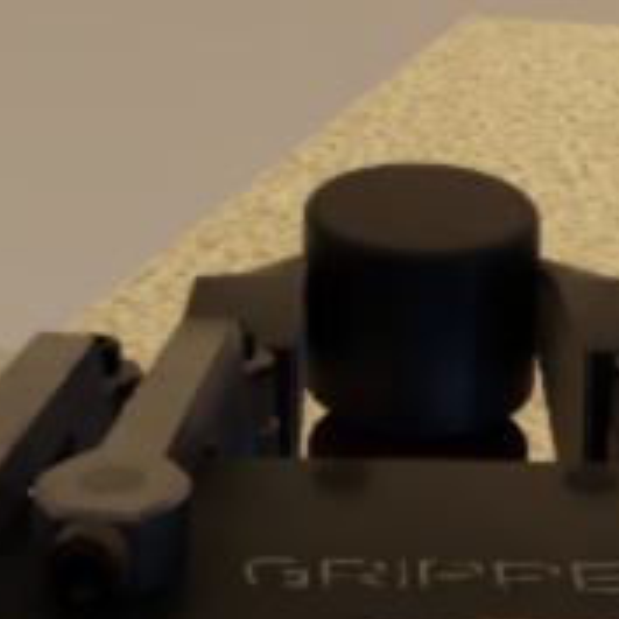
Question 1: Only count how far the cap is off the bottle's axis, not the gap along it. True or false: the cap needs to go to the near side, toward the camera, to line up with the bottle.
True
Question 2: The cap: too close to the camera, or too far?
Too far
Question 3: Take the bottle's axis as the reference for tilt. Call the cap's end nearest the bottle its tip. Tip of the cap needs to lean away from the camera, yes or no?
No
